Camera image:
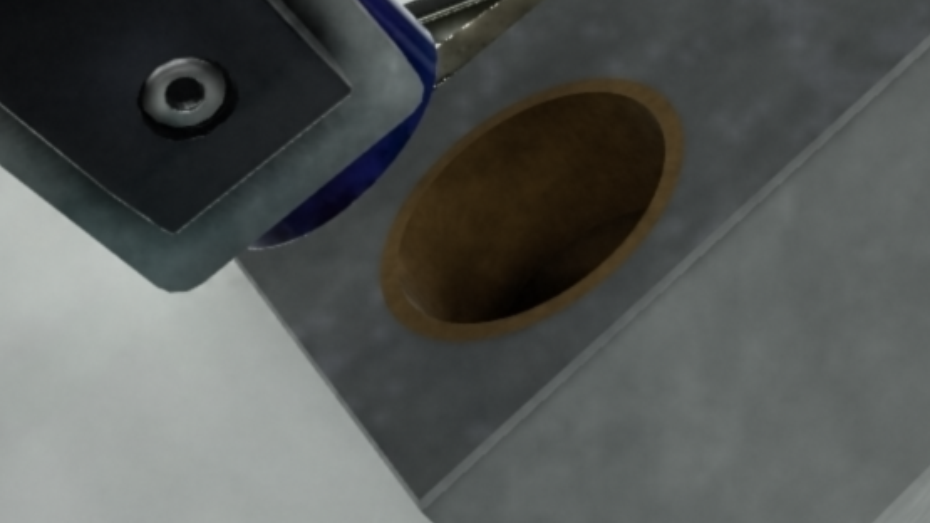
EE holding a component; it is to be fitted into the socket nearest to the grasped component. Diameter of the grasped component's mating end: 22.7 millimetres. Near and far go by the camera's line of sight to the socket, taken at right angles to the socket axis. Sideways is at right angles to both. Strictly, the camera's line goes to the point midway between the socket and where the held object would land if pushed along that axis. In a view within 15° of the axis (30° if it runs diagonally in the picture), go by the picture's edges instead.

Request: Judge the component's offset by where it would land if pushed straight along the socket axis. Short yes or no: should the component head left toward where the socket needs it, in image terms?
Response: No

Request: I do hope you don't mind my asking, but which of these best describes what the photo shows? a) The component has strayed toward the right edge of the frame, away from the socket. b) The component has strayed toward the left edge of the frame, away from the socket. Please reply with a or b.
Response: b

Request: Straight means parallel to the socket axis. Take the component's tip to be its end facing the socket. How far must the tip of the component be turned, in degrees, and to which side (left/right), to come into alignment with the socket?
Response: 8 degrees, left
